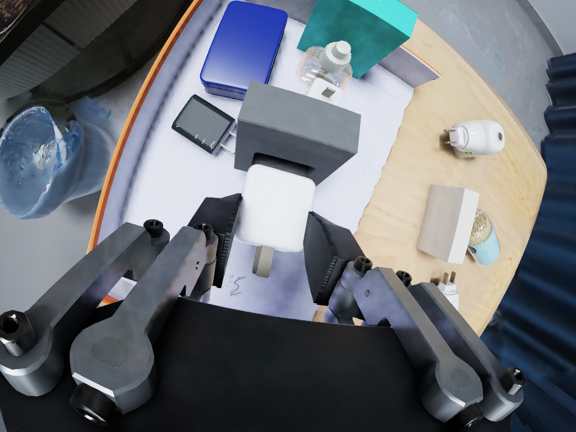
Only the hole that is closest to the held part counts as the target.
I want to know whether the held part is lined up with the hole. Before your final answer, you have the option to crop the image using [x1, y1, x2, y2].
[140, 30, 420, 310]
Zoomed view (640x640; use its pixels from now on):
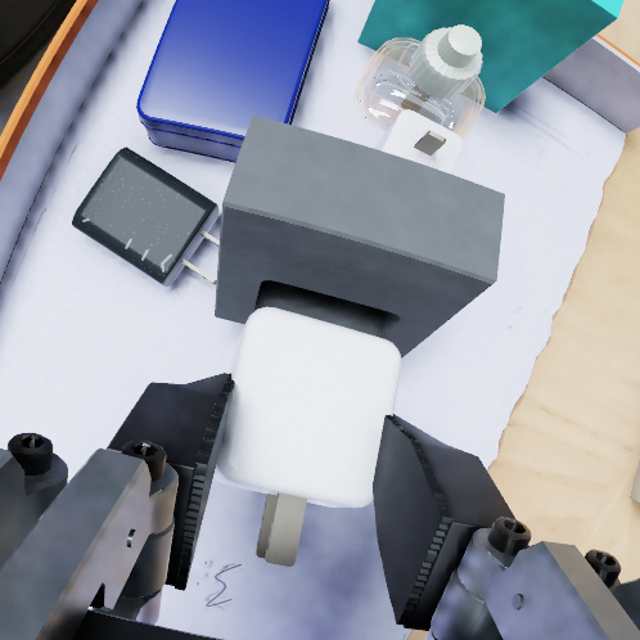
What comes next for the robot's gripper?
Twist the held part 5.0 degrees anticlockwise, as seen from its tail end. Shift the held part 19 mm further from the camera. Then push it straight in.
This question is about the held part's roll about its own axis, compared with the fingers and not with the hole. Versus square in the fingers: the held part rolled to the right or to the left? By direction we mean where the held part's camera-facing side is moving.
right
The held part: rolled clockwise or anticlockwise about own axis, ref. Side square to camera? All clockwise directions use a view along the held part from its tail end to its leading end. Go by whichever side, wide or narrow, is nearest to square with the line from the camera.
clockwise
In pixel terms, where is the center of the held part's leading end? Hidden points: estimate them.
[319, 333]
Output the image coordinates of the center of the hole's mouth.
[324, 313]
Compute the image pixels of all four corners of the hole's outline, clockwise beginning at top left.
[262, 277], [404, 316], [377, 343], [253, 311]
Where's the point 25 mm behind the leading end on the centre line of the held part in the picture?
[297, 438]
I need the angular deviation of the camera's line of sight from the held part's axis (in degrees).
71.0
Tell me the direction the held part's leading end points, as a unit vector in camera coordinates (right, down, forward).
[0.19, -0.97, 0.18]
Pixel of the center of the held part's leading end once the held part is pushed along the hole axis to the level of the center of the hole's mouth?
[330, 284]
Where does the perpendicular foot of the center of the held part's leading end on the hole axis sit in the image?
[315, 357]
